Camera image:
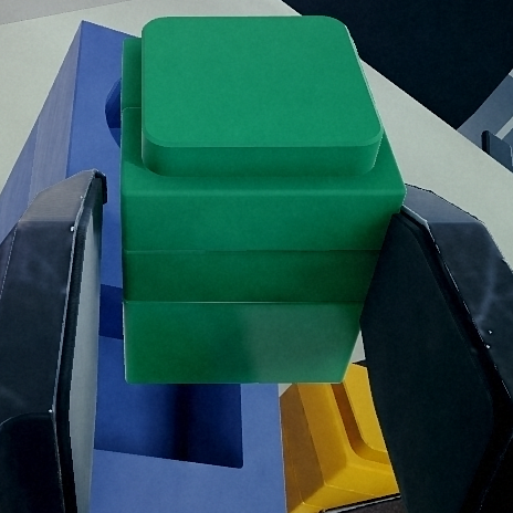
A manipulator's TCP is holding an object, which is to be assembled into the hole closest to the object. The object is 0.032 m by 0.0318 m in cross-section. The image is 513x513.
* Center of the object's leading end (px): (226, 298)
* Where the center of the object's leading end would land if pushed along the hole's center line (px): (144, 366)
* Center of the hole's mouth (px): (165, 373)
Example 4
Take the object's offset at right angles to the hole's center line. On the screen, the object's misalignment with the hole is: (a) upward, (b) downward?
(a) upward
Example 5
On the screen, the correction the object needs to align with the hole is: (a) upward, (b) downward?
(b) downward
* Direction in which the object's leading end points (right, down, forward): [0.00, 0.71, 0.71]
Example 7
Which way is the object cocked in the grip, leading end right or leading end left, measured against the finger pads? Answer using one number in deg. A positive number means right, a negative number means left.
0
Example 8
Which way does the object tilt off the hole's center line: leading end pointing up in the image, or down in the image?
Down
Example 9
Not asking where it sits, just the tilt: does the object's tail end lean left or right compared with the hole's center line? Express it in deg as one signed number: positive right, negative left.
-21
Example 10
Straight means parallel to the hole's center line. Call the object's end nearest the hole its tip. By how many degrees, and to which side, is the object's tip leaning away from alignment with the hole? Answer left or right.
21 degrees, right
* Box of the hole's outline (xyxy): [79, 282, 243, 469]
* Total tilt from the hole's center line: 26°
